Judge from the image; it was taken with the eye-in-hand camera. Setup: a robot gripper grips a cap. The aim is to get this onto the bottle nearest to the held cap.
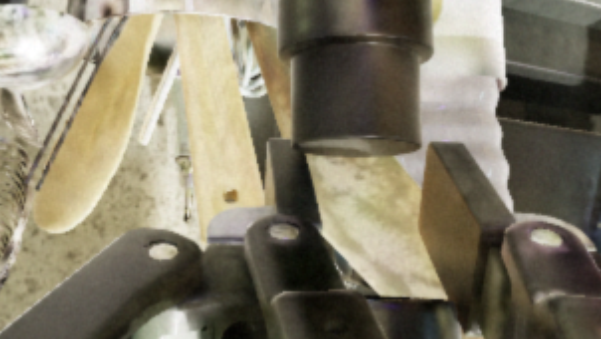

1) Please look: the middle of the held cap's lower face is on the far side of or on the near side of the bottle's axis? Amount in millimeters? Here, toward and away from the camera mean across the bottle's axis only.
Hard to tell from this view: somewhere between 1 mm to the far side and 12 mm to the far side. A closer look or another angle would help.
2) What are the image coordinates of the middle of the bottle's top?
(356, 148)
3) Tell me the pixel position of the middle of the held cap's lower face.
(375, 297)
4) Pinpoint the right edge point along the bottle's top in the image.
(423, 148)
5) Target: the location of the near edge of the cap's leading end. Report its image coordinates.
(376, 299)
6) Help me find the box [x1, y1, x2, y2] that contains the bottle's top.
[291, 138, 422, 157]
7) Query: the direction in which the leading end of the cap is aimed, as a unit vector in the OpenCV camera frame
[0.03, -0.97, 0.24]
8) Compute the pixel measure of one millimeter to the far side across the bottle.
0.8
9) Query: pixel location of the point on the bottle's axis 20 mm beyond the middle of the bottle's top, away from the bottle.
(358, 256)
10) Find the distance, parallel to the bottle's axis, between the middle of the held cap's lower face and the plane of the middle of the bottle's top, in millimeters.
27 mm
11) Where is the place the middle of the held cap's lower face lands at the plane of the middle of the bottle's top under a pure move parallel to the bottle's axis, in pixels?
(371, 152)
